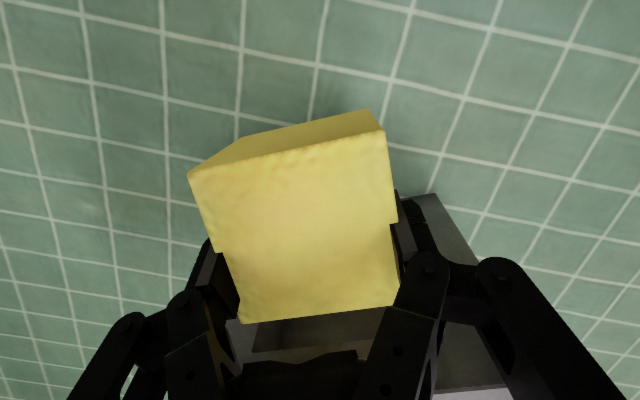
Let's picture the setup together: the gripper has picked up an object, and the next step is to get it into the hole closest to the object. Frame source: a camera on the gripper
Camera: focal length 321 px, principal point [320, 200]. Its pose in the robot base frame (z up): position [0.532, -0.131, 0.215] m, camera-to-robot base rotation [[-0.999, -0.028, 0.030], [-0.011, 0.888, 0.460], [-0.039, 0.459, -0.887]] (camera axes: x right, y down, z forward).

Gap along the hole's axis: 13.6 mm
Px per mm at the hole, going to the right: 1.9
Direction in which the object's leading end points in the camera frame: [0.21, 0.91, 0.35]
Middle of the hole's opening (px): [331, 287]
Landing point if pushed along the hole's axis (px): [331, 288]
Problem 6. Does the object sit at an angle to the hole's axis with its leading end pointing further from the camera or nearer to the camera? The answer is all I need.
Nearer
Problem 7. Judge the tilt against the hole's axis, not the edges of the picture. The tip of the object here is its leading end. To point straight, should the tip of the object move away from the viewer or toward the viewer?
away
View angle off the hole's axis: 49°
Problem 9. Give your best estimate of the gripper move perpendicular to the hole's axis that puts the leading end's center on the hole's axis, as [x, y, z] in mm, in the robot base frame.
[0.3, 0.1, -0.7]
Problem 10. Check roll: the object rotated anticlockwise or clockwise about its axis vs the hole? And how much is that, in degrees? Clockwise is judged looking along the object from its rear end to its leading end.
0°
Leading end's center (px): [326, 268]
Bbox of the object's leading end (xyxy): [240, 227, 411, 326]
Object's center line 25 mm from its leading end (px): [316, 225]
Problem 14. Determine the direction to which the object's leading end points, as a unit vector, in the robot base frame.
[-0.22, 0.97, 0.10]
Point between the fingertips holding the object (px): [310, 222]
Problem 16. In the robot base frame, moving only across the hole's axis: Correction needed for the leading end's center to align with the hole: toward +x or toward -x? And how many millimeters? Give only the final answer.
0.3 mm +x
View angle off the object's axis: 58°
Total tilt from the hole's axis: 6°
